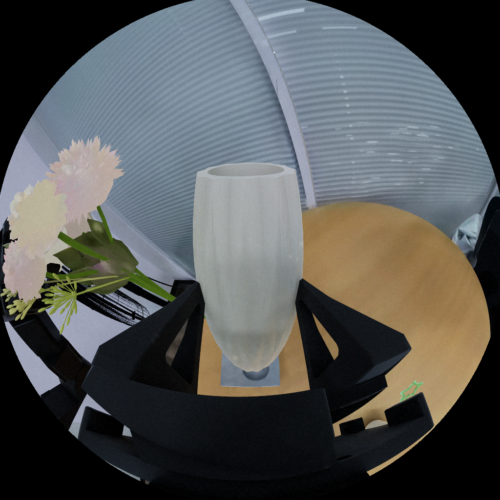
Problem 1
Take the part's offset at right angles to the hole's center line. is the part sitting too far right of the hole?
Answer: no
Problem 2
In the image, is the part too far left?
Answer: Yes
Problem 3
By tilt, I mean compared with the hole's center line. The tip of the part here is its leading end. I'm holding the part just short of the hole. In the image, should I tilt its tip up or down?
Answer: Up
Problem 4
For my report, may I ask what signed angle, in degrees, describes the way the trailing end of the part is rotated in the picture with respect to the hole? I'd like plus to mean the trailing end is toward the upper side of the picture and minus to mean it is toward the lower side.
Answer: +11°
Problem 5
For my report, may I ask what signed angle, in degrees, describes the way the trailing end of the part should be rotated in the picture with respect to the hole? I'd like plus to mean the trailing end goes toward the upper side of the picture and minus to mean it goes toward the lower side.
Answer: -11°
